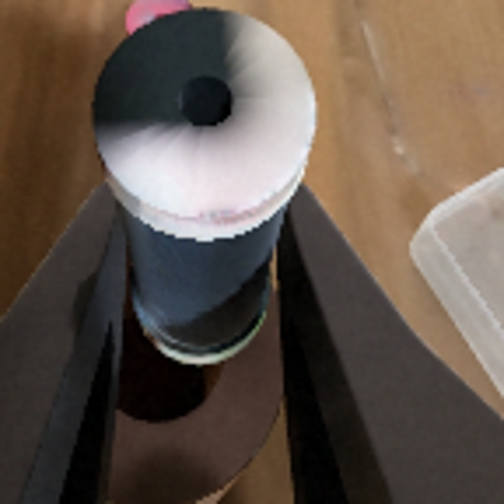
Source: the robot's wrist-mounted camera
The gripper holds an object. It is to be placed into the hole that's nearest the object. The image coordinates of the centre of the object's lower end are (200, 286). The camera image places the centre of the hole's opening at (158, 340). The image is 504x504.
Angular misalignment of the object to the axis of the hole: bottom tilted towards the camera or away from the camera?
away
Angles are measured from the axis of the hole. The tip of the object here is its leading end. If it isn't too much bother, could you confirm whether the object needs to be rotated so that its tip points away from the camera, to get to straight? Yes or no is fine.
No
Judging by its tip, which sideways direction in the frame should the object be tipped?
Left
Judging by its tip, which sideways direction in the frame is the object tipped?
Right
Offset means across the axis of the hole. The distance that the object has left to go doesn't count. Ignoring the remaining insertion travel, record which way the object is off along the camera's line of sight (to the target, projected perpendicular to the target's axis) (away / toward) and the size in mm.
Away, 4.4 mm
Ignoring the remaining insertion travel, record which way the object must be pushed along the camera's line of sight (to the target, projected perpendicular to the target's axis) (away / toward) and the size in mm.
Toward, 4.4 mm
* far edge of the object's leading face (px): (222, 218)
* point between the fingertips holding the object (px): (201, 219)
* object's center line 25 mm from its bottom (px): (201, 231)
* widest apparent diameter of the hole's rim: 155 px
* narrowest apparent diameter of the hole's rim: 137 px
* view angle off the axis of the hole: 16°
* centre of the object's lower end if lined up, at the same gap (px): (168, 307)
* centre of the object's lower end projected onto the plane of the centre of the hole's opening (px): (188, 319)
